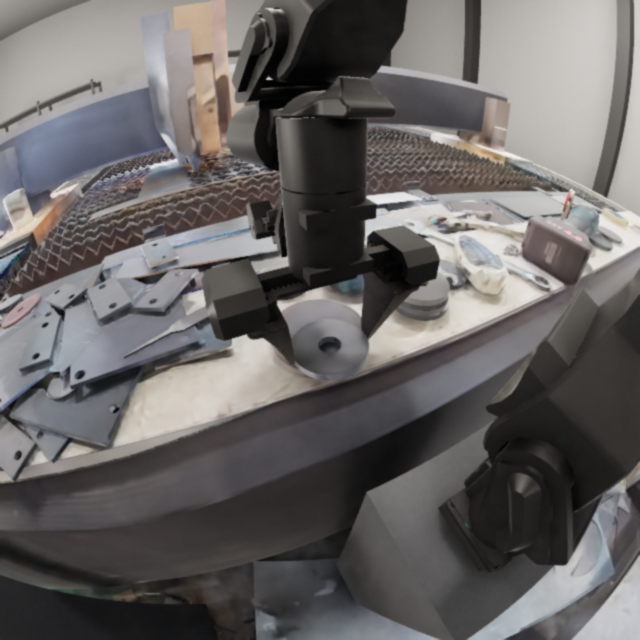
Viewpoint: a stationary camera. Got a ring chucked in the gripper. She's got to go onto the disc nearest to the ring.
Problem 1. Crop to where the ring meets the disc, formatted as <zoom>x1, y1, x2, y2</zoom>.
<zoom>230, 250, 470, 490</zoom>
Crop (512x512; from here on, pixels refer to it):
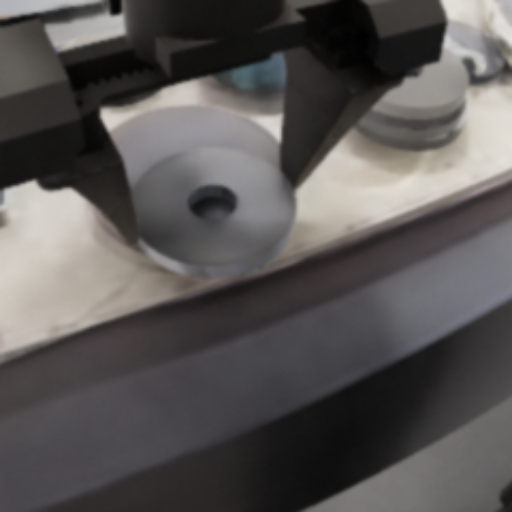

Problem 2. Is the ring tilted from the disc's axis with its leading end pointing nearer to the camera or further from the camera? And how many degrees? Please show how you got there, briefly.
Leading end at (213, 213)
10 mm back along its center line: (212, 197)
If it were straight, that would be at (213, 198)
The difference has a component of 0.2 px further from the camera
At about 1.63 px/mm, that's 0.2 / 1.63 = 0.1 mm
Its top leans asin(0.1 / 10) = 1° that way, so its leading end points nearer to the camera
Answer: 1° nearer

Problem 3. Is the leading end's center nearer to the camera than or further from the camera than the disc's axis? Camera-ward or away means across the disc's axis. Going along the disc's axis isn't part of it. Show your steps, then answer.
Leading end at (213, 213), disc at (187, 167)
Gap along the axis ≈ 1.7 mm
Pushed straight on, it lands at (212, 216)
Its miss has a component of 49.0 px nearer to the camera
Scale that way ≈ 1.51 px/mm
Offset = 49.0 / 1.51 = 32.5 mm
Answer: nearer

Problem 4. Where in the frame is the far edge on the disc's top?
(188, 104)

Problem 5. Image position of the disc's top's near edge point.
(187, 246)

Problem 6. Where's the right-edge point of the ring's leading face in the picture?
(295, 211)

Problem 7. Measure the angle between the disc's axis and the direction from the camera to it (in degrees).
47

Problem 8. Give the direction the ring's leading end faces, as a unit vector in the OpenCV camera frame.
[0.03, 0.76, 0.65]

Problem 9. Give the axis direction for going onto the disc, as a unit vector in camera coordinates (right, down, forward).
[0.02, 0.75, 0.66]
